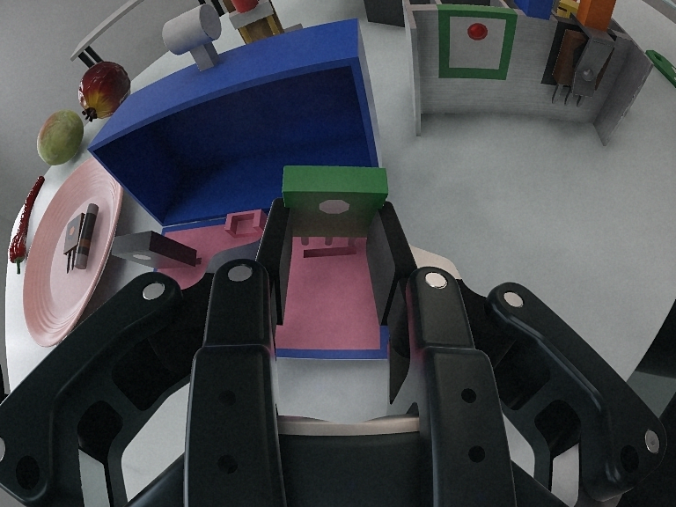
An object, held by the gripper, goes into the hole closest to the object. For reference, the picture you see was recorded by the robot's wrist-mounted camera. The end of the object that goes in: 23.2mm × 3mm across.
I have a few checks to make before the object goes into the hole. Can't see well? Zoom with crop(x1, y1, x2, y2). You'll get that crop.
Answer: crop(240, 110, 420, 290)
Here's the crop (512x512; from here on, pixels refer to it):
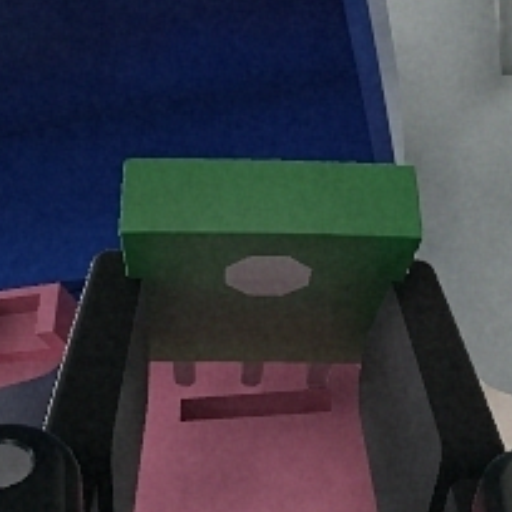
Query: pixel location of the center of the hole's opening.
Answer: (254,405)
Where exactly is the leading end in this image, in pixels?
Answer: (249,383)
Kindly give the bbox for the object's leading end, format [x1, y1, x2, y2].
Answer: [180, 378, 319, 389]
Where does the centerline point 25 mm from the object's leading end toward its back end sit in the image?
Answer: (257,316)
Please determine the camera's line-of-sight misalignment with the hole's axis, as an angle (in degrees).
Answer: 26
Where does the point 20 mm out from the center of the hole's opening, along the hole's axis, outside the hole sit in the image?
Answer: (218,353)
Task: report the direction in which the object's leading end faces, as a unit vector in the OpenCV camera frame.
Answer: [-0.07, 0.32, 0.94]
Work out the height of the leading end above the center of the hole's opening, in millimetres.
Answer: 3
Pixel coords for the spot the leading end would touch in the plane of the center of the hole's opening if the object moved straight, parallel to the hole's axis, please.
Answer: (255,392)
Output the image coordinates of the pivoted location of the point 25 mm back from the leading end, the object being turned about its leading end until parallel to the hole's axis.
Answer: (202,312)
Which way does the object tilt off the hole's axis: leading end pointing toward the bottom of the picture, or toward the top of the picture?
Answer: Up
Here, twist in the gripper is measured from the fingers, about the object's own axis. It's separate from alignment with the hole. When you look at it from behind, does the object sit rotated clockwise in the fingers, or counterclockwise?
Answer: counterclockwise
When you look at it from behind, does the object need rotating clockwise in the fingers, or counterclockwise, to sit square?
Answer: clockwise
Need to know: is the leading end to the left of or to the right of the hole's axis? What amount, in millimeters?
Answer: 0 mm
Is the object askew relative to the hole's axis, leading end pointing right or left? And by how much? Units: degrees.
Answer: 17 degrees left
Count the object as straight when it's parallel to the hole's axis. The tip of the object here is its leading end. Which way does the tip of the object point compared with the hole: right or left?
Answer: Left
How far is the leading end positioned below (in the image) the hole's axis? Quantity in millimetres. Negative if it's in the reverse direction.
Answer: -2
